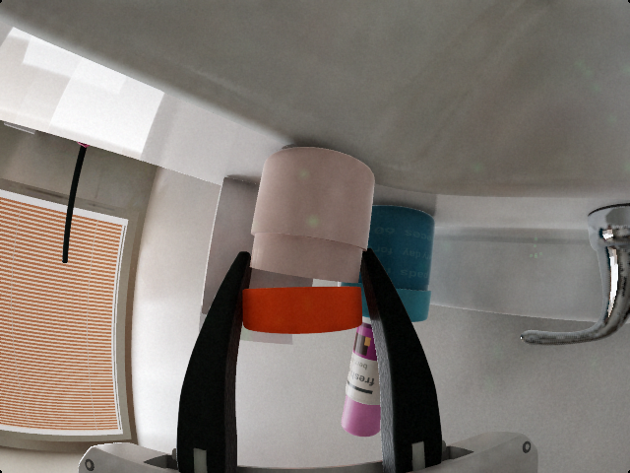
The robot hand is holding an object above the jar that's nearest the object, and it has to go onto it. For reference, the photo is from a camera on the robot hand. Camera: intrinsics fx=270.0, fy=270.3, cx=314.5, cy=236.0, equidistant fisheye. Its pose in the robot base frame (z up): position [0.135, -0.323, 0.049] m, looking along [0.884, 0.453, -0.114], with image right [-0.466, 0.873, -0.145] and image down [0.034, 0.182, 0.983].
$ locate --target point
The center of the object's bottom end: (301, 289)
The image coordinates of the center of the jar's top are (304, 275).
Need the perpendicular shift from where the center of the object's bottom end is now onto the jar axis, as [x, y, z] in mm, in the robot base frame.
[-0.9, -0.5, 0.0]
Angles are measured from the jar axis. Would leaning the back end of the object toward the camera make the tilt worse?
Yes
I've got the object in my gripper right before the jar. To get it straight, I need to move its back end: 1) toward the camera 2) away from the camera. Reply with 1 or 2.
2
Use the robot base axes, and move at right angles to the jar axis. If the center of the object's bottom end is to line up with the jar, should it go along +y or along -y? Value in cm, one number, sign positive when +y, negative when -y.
-0.05
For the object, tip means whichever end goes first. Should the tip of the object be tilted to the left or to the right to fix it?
The tip should be tilted to the right.
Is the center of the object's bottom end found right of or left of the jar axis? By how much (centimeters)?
Right, 0.01 cm
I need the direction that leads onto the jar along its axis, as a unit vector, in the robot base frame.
[0.00, 0.00, -1.00]
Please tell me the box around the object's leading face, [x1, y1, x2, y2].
[243, 286, 361, 291]
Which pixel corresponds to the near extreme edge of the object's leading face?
(300, 286)
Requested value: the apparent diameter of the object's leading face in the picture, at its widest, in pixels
118 px
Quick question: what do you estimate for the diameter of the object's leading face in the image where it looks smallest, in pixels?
5 px
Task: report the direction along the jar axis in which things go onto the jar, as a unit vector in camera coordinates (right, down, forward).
[0.15, -0.98, 0.11]
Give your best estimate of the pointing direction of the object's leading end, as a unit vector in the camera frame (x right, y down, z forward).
[-0.03, -0.97, 0.23]
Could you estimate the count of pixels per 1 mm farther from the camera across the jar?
0.1
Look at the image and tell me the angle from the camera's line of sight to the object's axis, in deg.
88°
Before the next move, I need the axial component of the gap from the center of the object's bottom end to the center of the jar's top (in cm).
0.70 cm
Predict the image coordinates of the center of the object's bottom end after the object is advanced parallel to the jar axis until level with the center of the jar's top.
(304, 275)
